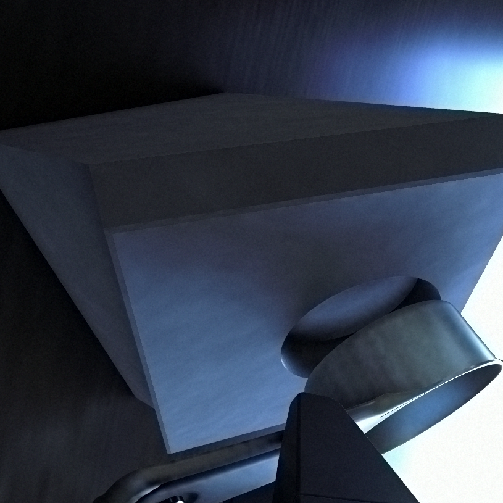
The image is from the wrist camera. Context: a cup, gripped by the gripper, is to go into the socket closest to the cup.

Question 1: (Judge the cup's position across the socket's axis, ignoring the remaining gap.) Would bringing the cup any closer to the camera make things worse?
Yes
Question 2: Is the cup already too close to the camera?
Yes
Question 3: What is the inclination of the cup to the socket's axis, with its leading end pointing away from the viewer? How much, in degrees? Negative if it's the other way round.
-8
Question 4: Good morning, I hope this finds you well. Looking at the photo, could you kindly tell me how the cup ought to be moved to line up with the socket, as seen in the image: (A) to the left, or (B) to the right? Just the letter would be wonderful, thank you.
A
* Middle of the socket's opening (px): [362, 333]
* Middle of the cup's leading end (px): [377, 350]
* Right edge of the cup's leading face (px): [451, 306]
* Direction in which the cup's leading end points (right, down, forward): [-0.48, -0.82, 0.31]
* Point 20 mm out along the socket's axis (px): [384, 382]
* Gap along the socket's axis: 12.1 mm
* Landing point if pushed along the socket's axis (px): [363, 320]
